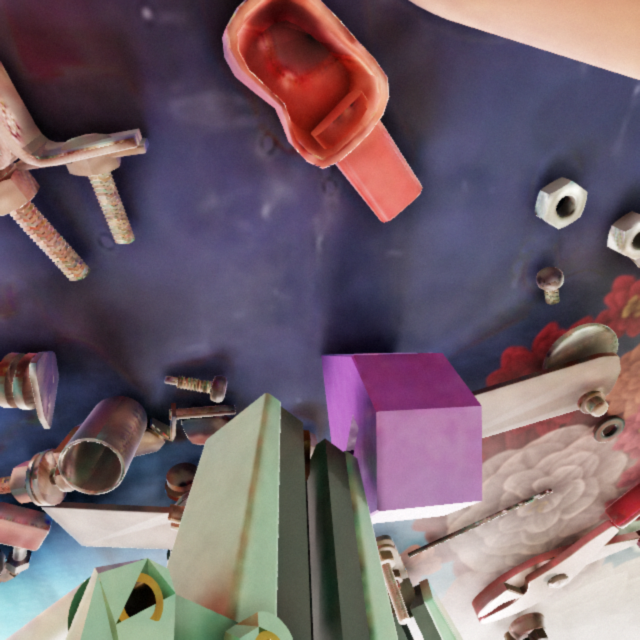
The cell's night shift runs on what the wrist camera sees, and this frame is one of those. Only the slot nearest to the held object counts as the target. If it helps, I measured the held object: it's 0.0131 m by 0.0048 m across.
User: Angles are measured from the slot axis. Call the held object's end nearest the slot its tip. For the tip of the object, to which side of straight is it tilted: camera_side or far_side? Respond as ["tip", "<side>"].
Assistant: ["tip", "camera_side"]
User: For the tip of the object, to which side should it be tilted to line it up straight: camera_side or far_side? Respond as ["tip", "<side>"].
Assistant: ["tip", "far_side"]
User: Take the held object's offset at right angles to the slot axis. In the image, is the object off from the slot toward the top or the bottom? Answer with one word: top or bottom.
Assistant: bottom
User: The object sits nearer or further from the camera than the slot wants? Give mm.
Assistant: Nearer, 8.4 mm.
